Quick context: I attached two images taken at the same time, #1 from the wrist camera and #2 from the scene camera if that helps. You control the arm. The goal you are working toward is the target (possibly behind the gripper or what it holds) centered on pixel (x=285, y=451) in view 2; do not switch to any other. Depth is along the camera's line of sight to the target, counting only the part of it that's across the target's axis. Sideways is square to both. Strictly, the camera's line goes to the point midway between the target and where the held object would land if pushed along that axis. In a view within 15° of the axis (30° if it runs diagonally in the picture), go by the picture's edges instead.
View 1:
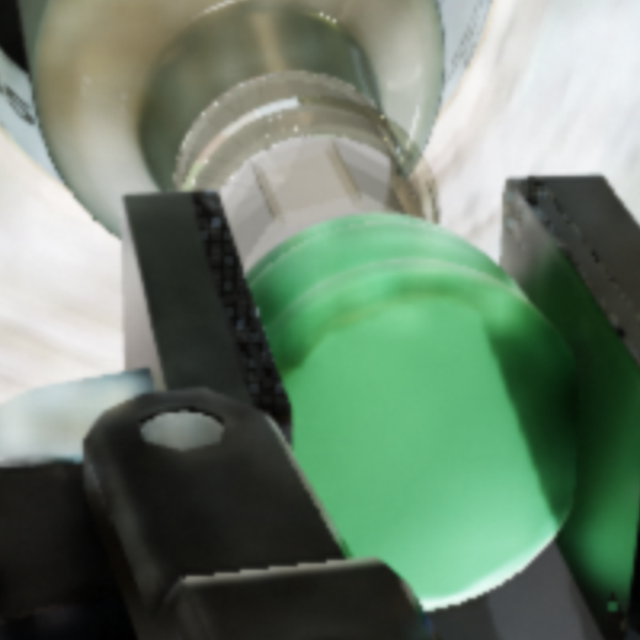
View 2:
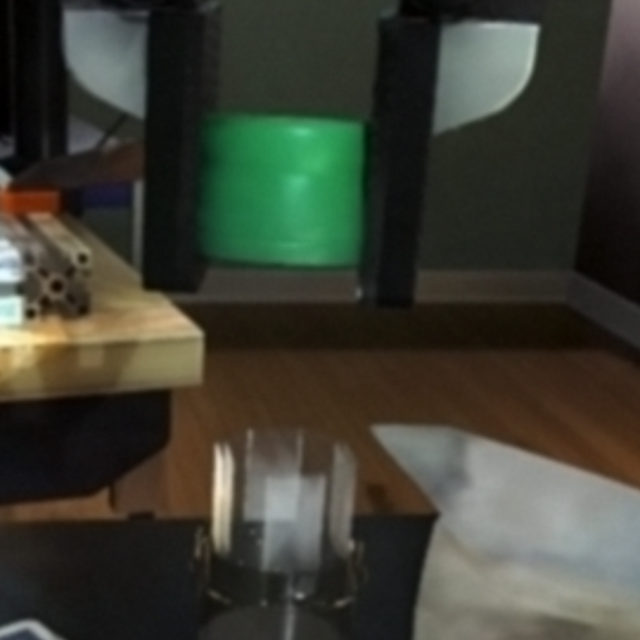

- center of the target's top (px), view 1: (339, 300)
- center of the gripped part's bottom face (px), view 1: (365, 370)
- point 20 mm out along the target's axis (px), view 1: (382, 397)
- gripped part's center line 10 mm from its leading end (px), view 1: (392, 413)
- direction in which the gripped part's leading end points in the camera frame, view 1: [-0.05, -0.36, 0.93]
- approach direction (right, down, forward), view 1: [-0.05, -0.47, 0.88]
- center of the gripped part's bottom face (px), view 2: (279, 254)
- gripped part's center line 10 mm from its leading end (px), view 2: (284, 182)
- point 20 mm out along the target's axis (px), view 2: (294, 316)
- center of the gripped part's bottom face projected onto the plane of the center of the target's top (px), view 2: (268, 435)
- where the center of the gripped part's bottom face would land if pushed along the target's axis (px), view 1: (308, 240)
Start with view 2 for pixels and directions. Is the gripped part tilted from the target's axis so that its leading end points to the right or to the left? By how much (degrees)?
1 degree left
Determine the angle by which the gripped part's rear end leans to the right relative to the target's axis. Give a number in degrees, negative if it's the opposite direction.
1
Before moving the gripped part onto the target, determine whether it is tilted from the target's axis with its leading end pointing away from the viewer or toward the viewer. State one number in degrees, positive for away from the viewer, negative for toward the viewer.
-6
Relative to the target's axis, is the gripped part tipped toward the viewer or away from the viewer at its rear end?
away
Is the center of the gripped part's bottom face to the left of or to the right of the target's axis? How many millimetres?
2.6 mm left
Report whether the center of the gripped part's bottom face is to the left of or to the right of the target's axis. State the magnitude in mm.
2.6 mm left
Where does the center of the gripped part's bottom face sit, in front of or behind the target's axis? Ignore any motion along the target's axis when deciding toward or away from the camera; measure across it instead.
behind
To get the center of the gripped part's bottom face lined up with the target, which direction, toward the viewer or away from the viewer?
toward
